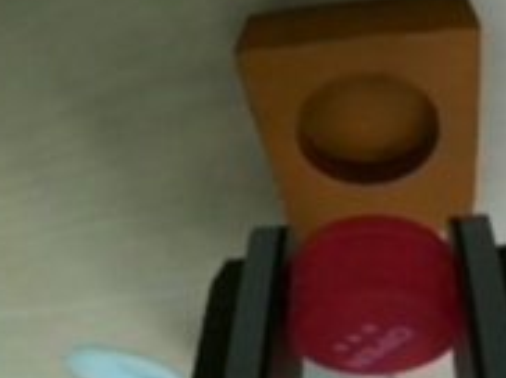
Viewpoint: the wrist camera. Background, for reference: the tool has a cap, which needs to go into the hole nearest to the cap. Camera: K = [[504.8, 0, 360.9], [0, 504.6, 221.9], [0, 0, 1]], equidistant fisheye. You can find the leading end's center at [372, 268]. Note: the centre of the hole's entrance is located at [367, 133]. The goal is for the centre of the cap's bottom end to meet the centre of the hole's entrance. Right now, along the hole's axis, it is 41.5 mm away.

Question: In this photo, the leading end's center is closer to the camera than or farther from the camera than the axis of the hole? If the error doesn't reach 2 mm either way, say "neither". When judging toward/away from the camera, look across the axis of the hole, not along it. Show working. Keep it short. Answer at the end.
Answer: Leading end at [372, 268], hole at [367, 133]
Gap along the axis ≈ 41.5 mm
Pushed straight in, it lands at [368, 124]
Its miss has a component of 9.0 px closer to the camera
Scale that way ≈ 3.28 px/mm
Offset = 9.0 / 3.28 = 2.7 mm
Final answer: Closer

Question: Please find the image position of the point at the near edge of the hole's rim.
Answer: [365, 71]

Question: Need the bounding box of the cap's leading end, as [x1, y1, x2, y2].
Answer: [291, 214, 453, 311]

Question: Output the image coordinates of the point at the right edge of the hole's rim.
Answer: [440, 132]

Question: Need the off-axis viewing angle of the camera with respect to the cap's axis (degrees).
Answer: 53°

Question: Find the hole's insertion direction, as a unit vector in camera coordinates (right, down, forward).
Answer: [-0.01, -0.75, 0.66]

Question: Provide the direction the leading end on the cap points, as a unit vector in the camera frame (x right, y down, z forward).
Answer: [0.00, -0.74, 0.67]
